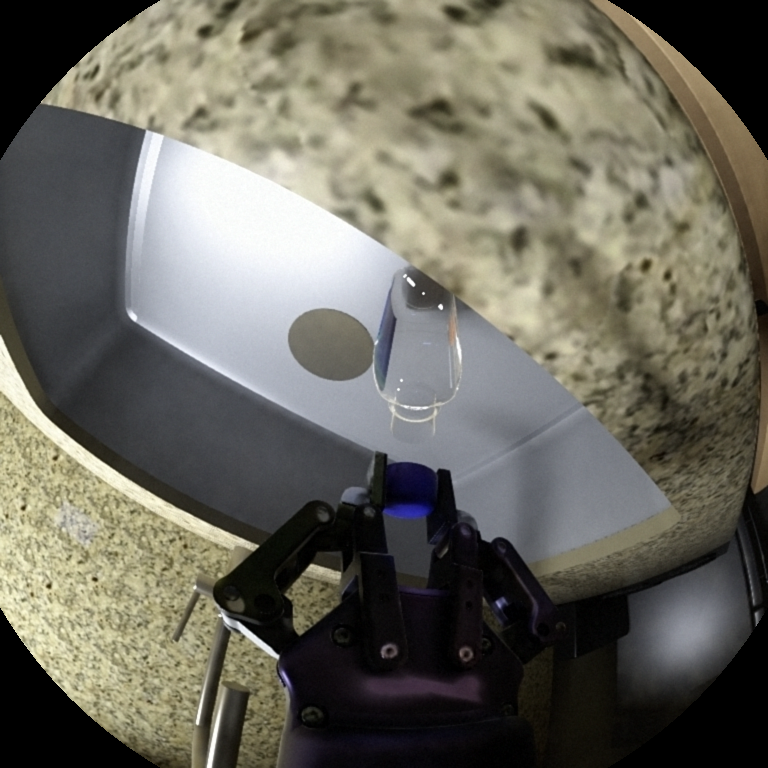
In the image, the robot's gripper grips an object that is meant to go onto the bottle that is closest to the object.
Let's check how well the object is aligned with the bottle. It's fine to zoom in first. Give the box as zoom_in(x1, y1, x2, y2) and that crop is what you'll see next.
zoom_in(310, 340, 500, 530)
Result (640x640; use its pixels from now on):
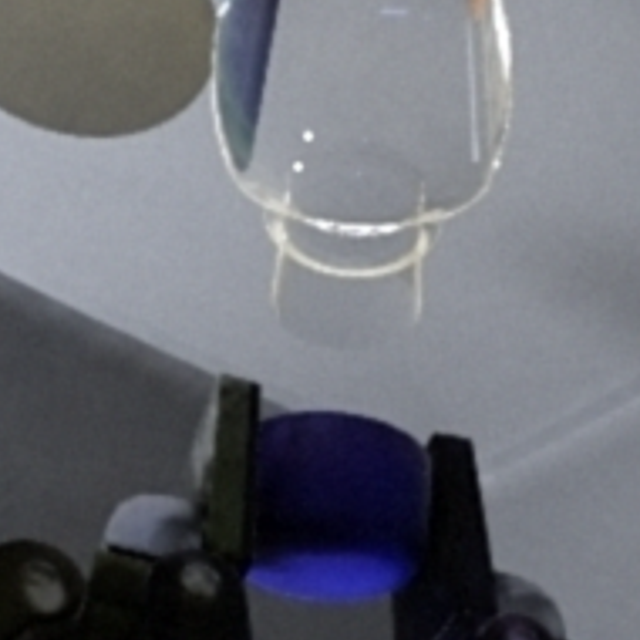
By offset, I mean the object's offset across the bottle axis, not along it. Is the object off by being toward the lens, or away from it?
Away from the lens, 2.5 mm.
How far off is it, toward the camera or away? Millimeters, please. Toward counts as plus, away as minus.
-2.5 mm
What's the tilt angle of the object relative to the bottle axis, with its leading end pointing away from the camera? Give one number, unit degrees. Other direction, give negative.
0
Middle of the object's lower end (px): [331, 459]
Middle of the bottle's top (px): [352, 226]
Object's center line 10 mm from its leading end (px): [325, 516]
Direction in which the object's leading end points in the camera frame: [0.13, -0.69, 0.71]
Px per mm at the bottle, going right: 5.5
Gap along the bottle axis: 46.8 mm
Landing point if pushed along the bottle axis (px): [351, 235]
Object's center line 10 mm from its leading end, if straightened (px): [326, 516]
